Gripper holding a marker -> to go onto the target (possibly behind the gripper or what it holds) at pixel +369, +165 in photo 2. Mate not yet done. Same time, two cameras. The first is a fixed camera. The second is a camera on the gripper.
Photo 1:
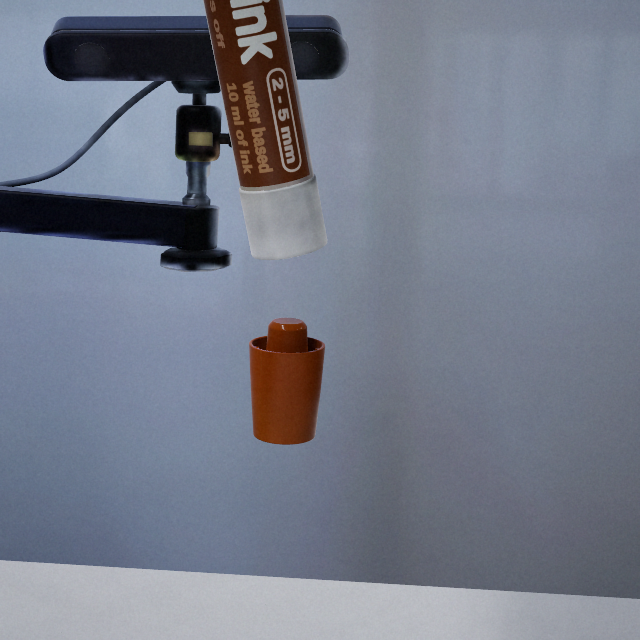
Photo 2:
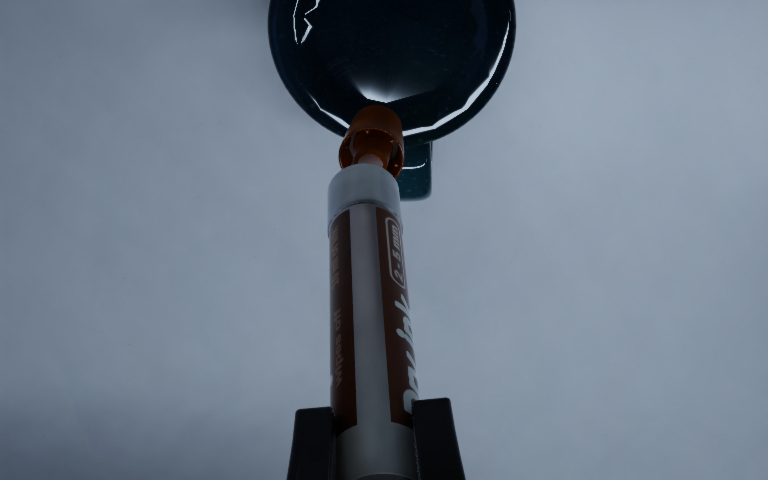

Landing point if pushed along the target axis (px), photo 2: (368, 166)
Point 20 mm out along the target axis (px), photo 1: (290, 236)
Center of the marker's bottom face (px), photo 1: (289, 248)
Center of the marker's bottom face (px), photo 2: (363, 192)
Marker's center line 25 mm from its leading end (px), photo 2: (366, 256)
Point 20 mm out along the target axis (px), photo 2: (363, 197)
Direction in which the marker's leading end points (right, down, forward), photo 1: [0.17, 0.94, 0.30]
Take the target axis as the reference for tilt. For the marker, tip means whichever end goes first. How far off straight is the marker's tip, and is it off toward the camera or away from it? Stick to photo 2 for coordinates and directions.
10°, toward the camera
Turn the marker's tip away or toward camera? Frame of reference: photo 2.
away
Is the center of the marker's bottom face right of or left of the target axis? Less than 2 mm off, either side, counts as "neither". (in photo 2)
neither
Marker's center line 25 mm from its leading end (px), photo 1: (269, 143)
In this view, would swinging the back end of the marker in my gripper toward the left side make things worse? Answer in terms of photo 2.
No
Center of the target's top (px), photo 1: (287, 320)
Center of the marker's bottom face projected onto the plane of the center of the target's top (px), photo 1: (287, 320)
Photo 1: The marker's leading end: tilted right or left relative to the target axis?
Right
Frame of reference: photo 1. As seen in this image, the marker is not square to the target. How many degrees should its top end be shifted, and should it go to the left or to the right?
12 degrees, to the right
